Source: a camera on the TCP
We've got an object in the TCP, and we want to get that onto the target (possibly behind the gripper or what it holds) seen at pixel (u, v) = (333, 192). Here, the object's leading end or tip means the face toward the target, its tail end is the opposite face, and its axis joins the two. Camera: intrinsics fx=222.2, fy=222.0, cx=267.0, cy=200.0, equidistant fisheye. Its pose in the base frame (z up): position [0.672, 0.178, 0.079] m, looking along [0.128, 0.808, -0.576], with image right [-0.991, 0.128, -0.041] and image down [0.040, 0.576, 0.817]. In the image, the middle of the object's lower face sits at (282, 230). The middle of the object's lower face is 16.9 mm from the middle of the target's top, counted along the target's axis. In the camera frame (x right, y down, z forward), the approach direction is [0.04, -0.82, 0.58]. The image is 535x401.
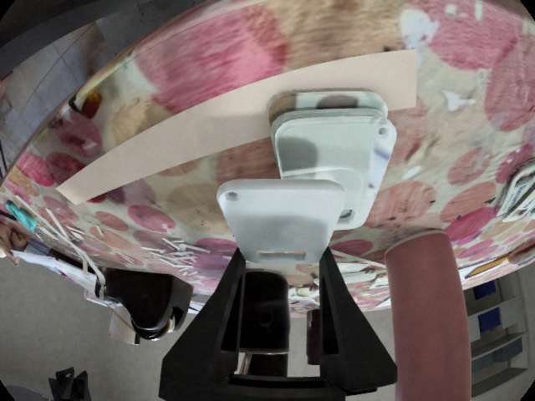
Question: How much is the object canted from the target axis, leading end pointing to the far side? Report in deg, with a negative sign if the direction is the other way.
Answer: 0
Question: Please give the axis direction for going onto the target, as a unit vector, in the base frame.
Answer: [0.00, 0.00, -1.00]
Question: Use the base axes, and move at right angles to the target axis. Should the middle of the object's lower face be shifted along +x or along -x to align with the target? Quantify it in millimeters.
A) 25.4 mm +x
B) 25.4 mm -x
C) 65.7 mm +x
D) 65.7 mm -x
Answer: B
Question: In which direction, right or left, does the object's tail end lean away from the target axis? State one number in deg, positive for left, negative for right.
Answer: +1
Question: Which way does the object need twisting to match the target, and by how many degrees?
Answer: Counterclockwise, 5°
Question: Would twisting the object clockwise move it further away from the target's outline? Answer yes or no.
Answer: Yes
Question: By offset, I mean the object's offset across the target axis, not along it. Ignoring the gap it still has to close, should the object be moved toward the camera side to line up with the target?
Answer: Yes
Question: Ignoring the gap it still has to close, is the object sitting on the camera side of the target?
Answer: No
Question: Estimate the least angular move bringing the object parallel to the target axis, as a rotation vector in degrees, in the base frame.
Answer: [1, -1, 0]
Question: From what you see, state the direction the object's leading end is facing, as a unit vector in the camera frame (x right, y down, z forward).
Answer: [0.05, -0.82, 0.57]
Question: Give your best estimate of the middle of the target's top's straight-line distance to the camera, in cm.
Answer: 11.0 cm
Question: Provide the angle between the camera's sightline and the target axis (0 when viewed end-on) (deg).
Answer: 54
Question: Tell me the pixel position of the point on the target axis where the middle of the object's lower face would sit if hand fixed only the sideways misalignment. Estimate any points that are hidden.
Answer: (337, 223)
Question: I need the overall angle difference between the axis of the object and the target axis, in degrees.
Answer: 1
